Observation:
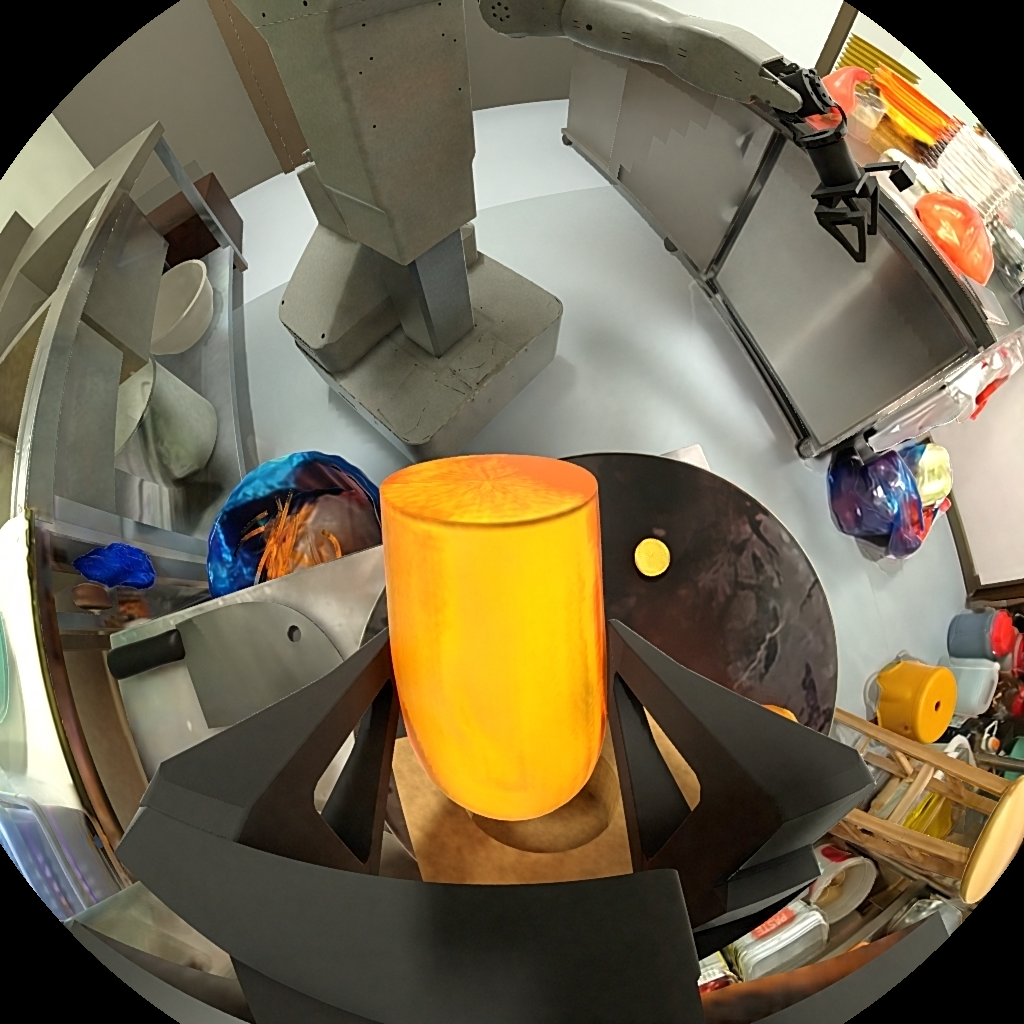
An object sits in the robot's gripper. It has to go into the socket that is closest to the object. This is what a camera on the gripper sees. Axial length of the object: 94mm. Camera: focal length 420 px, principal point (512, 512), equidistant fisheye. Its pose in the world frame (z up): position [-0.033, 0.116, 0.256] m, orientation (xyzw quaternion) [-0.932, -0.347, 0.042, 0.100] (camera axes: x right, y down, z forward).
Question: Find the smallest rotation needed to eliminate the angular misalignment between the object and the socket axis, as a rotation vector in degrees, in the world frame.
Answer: [0, 0, 0]
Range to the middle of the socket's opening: 17.8 cm
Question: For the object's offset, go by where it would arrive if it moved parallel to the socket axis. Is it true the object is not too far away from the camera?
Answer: Yes
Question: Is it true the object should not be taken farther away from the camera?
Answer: No
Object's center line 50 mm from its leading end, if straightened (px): (498, 649)
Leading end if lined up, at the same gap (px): (539, 740)
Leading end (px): (508, 762)
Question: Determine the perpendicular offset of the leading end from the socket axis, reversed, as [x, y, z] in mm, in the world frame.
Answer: [4.5, 10.9, -7.2]
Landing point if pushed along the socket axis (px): (512, 808)
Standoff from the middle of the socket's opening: 34.1 mm
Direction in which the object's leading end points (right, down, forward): [0.04, 0.93, 0.37]
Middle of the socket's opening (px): (539, 789)
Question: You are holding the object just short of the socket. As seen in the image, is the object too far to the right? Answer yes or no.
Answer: No
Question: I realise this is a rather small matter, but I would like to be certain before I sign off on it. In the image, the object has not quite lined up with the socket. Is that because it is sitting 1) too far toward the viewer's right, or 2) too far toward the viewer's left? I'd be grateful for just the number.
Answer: 2
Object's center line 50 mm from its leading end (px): (498, 649)
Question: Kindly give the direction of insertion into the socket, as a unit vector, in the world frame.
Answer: [0.57, -0.60, -0.56]
